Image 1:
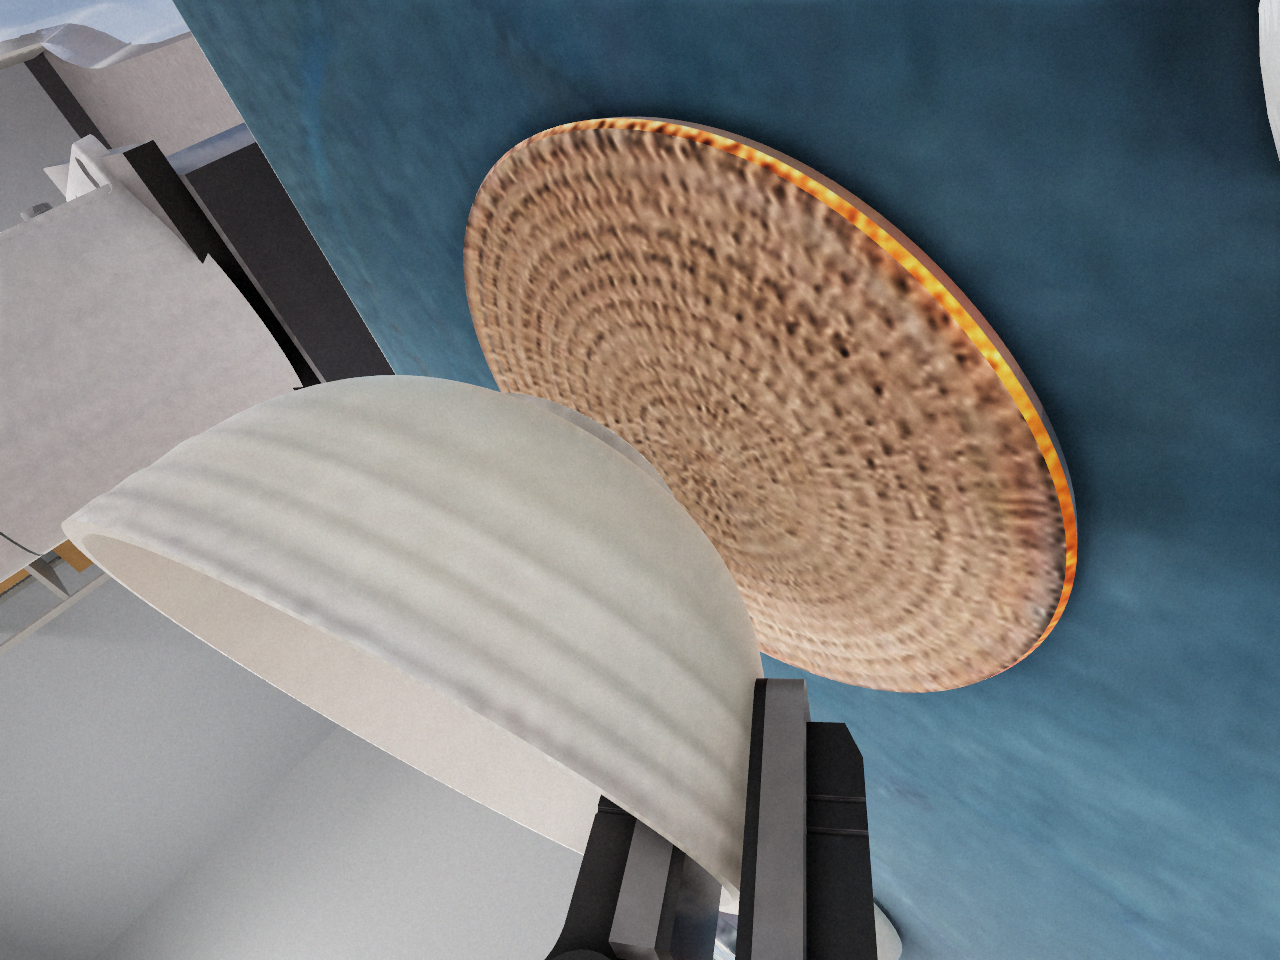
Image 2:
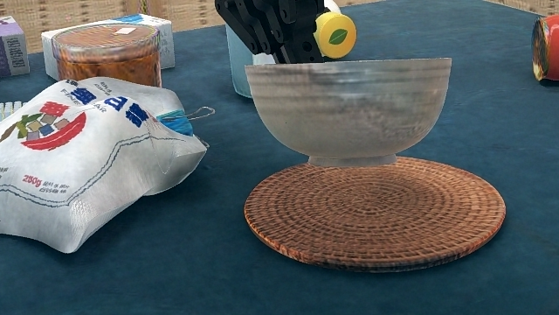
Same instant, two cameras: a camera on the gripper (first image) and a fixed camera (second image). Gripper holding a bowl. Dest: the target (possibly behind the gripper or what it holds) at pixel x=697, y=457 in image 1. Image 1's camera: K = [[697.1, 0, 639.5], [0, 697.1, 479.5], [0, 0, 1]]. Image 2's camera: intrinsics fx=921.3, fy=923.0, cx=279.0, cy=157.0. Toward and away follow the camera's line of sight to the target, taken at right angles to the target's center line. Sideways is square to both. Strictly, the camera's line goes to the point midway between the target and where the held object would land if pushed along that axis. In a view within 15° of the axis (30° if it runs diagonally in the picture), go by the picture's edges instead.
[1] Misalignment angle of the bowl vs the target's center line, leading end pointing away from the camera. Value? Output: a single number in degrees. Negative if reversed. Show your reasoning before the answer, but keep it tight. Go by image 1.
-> If it were straight, the bowl would be seen about 67° from end-on
It's seen about 62° from end-on
Its back end leans 67 - 62 = 5° nearer to the camera, so its leading end points further from the camera
Answer: 5
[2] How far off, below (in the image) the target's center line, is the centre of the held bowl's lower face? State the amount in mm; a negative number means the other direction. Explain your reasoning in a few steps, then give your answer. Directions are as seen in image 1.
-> Leading end at (569, 480), target at (697, 457)
Gap along the axis ≈ 30.7 mm
Pushed straight on, it lands at (660, 396)
Its miss has a component of 68.9 px toward the top of the picture
Scale that way ≈ 4.29 px/mm
Offset = 68.9 / 4.29 = 16.1 mm
Answer: -16.1
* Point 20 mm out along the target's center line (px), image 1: (644, 511)
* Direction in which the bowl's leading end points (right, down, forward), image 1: [0.42, -0.75, 0.51]
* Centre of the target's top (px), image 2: (370, 201)
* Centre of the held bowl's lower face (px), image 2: (352, 162)
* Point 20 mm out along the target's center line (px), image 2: (370, 170)
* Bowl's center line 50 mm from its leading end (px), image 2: (350, 74)
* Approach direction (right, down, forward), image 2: [0.04, 0.93, 0.35]
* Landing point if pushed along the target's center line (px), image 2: (353, 211)
